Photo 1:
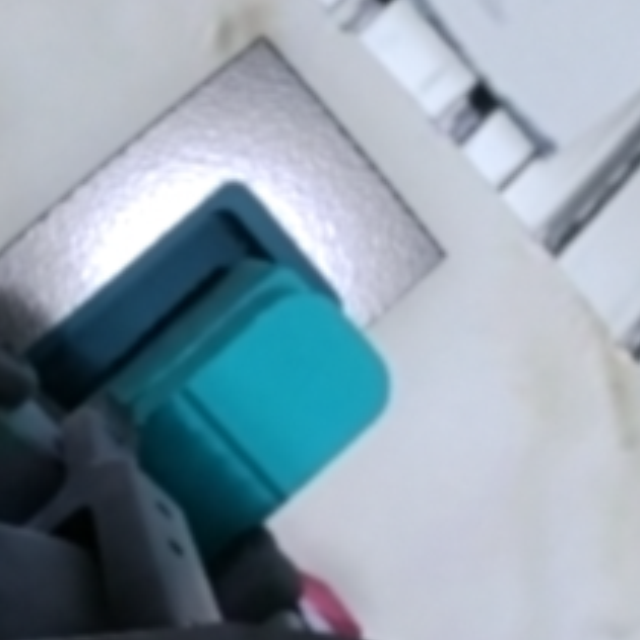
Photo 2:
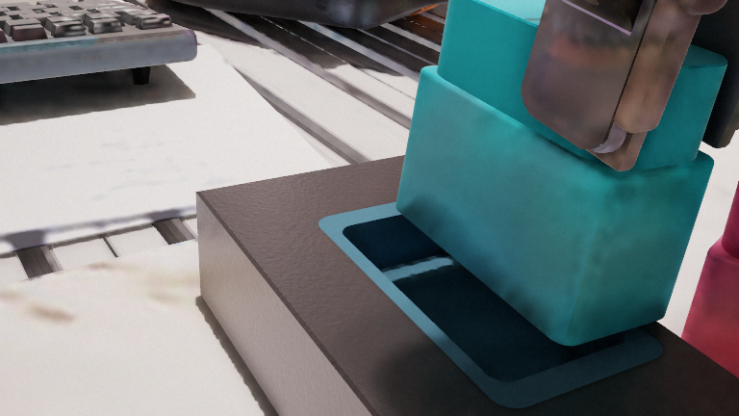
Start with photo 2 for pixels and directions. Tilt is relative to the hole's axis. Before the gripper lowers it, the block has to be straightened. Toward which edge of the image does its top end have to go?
Left

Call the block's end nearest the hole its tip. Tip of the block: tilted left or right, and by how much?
Left by 4.0°

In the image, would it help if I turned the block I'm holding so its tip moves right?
Yes

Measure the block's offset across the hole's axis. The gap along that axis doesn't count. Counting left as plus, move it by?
10 mm

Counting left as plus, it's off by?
-10 mm

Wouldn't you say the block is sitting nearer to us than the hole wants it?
No

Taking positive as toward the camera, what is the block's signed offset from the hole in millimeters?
-6 mm

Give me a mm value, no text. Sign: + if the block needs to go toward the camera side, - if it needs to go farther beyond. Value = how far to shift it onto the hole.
6

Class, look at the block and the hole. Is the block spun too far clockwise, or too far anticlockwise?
anticlockwise

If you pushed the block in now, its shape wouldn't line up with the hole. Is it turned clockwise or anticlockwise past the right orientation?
It's turned anticlockwise past it.

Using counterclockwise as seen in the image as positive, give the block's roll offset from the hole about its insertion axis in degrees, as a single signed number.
1.6
